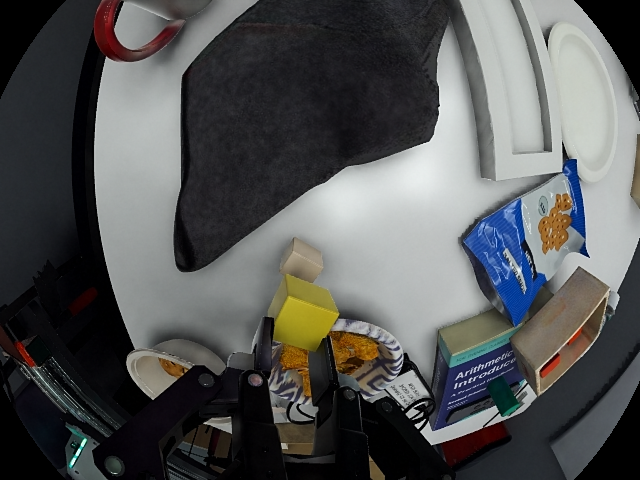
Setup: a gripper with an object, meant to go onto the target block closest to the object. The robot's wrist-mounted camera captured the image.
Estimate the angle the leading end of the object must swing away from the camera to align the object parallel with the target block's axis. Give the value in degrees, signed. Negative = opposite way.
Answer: -7
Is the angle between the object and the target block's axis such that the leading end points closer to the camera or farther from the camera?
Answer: Farther
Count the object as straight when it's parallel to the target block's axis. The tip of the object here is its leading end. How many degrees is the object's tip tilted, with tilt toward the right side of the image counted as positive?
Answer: -6°
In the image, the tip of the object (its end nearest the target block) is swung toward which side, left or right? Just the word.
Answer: left
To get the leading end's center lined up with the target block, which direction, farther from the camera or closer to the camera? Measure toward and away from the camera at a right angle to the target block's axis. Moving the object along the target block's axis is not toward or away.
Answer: Closer
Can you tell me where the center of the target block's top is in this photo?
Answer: (300, 270)
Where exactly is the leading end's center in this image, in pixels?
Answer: (297, 300)
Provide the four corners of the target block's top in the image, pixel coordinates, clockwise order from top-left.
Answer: (292, 250), (324, 268), (308, 289), (278, 272)
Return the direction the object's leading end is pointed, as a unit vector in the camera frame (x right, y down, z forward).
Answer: [-0.14, -0.26, 0.95]
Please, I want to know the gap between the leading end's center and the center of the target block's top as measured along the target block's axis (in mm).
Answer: 35 mm
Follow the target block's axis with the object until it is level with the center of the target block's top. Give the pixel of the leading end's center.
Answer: (300, 273)
